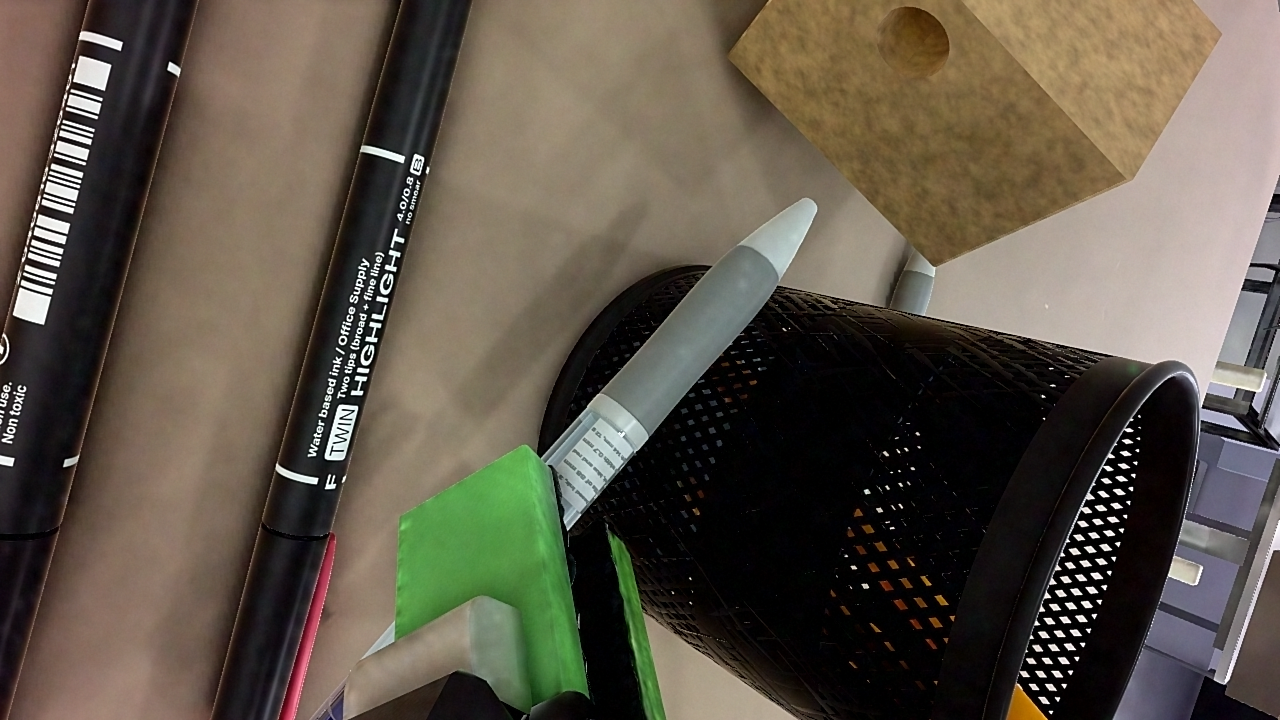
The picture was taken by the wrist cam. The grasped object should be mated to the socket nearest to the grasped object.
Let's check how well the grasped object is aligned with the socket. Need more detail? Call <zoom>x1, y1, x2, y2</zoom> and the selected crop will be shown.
<zoom>590, 0, 1080, 490</zoom>
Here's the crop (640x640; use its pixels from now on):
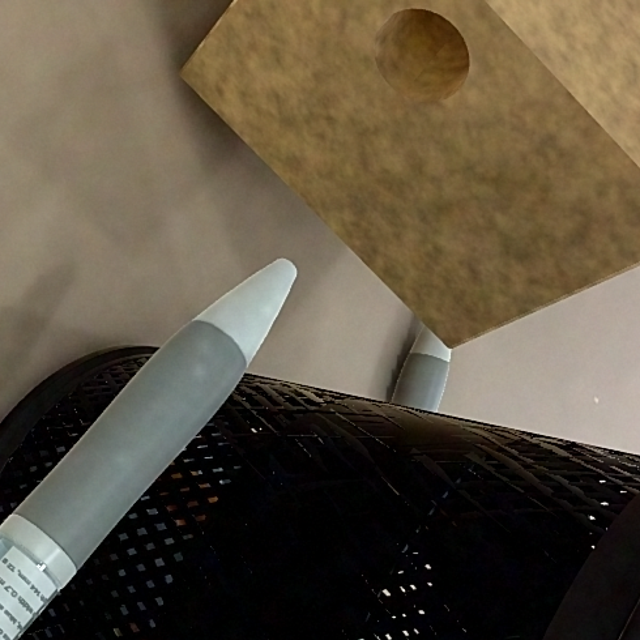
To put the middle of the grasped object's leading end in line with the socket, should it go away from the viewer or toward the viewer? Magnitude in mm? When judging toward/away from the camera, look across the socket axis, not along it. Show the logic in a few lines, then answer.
Leading end at [287, 267], socket at [420, 57]
Gap along the axis ≈ 35.1 mm
Pushed straight in, it lands at [414, 114]
Its miss has a component of 48.2 px away from the viewer
Scale that way ≈ 5.85 px/mm
Offset = 48.2 / 5.85 = 8.2 mm
Answer: 8.2 mm toward
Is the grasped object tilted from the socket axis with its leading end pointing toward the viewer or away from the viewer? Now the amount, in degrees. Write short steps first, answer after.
If it were straight, the grasped object would be seen about 53° from end-on
It's seen about 59° from end-on
Its back end leans 59 - 53 = 6° away from the viewer, so its leading end points toward the viewer
Answer: 6 degrees toward
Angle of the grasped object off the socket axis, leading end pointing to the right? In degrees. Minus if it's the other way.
1
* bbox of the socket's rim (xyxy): [373, 8, 469, 102]
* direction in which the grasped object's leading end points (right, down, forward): [0.65, -0.72, 0.25]
